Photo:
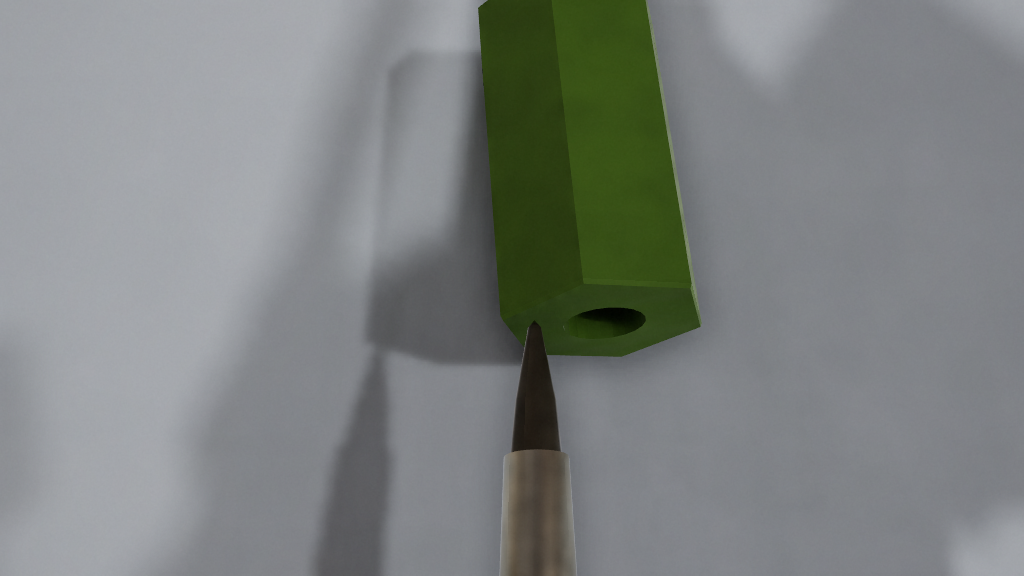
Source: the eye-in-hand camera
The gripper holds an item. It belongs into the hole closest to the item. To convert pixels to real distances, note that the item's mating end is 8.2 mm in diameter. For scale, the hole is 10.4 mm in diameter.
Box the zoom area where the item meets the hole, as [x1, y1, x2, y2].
[350, 210, 700, 560]
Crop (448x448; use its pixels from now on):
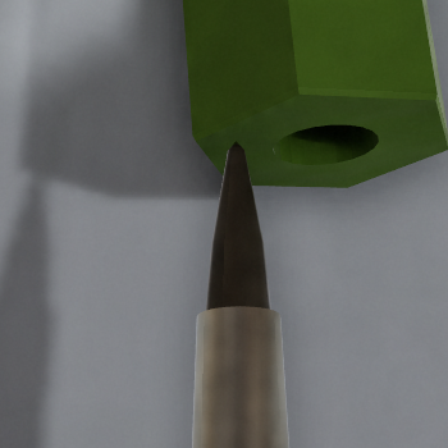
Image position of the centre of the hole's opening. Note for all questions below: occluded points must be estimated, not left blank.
(325, 145)
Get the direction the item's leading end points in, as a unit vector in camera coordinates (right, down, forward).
[0.00, -0.92, 0.39]
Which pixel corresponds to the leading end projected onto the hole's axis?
(327, 156)
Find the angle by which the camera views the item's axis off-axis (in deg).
69°
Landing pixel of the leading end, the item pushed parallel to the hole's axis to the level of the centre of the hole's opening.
(235, 129)
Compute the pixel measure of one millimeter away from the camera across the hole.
3.7
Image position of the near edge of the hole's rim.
(325, 125)
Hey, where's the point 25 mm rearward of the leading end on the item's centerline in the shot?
(240, 409)
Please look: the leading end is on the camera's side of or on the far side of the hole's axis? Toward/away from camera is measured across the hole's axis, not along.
Camera's side
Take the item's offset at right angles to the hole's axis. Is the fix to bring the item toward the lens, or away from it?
Away from the lens, 6.6 mm.
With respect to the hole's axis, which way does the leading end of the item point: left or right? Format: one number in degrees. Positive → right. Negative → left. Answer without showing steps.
4
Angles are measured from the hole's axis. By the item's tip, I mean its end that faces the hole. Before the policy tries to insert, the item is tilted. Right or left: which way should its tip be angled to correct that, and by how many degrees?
Left, 4 degrees
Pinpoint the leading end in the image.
(236, 140)
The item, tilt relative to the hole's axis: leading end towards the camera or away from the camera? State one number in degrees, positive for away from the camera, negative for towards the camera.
-1
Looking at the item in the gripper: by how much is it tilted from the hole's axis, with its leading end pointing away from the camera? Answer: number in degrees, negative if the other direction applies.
-1
